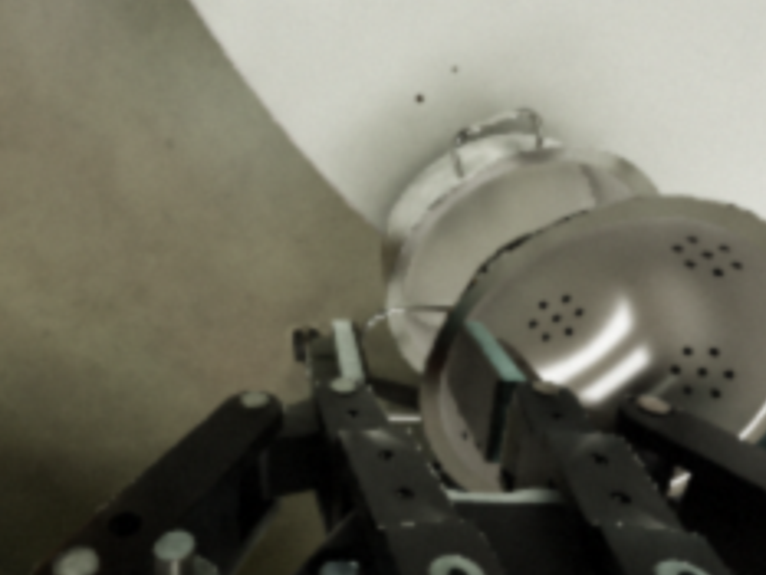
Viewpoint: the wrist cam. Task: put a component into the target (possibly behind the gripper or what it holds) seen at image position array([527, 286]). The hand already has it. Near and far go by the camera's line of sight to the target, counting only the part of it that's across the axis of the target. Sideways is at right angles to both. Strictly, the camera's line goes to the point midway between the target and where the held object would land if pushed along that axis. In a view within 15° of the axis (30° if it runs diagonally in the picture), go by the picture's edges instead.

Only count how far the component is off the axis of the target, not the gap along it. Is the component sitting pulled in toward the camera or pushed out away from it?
Pulled in toward the camera, 4.1 mm.

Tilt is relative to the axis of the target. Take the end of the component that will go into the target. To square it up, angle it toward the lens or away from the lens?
Toward the lens
